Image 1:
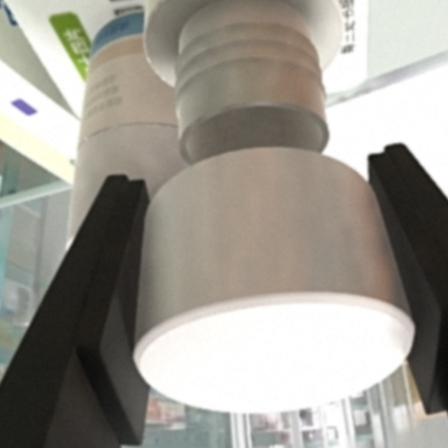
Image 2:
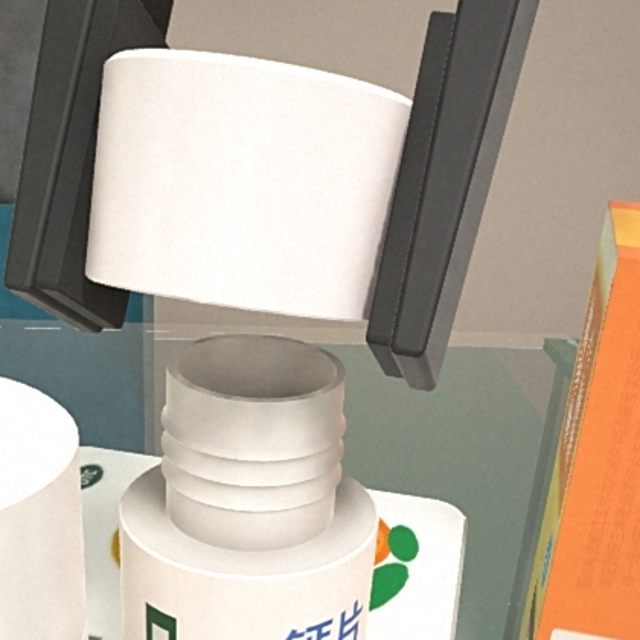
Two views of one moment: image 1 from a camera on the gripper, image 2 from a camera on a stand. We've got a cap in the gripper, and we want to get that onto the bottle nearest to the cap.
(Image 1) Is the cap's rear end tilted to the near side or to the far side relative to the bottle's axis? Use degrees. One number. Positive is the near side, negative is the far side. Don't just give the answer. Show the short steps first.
If it were straight, the cap would be seen about 67° from end-on
It's seen about 52° from end-on
Its rear end leans 67 - 52 = 15° to the near side, so its leading end points to the far side
Answer: 15
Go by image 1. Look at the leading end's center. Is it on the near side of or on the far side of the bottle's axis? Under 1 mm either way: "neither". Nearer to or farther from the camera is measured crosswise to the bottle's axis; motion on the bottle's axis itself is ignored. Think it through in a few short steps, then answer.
Image 1: leading end at (262, 230), bottle at (254, 145)
Image 2: leading end at (240, 297), bottle at (256, 365)
Let g be the gap along the axis, d the offset away from image 1's camera, and s the offset to the right in image 1
s ≈ 0.0 mm
In image 1 it looks 14.9 mm out along the axis: 0.85 g + 0.52 d = 14.9
In image 2 it looks 8.8 mm out along the axis: 0.93 g - 0.36 d - 0.11 s = 8.8
Solving: g = 12.6 mm, d = 8.1 mm
Answer: Far side
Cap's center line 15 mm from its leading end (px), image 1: (270, 303)
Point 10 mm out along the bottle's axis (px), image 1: (259, 197)
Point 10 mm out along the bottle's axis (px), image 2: (259, 299)
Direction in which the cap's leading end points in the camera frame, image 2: [-0.15, 0.96, 0.22]
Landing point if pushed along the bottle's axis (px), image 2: (237, 385)
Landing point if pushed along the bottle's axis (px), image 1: (256, 168)
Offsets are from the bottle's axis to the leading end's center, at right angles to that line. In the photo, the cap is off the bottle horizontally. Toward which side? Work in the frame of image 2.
The left side
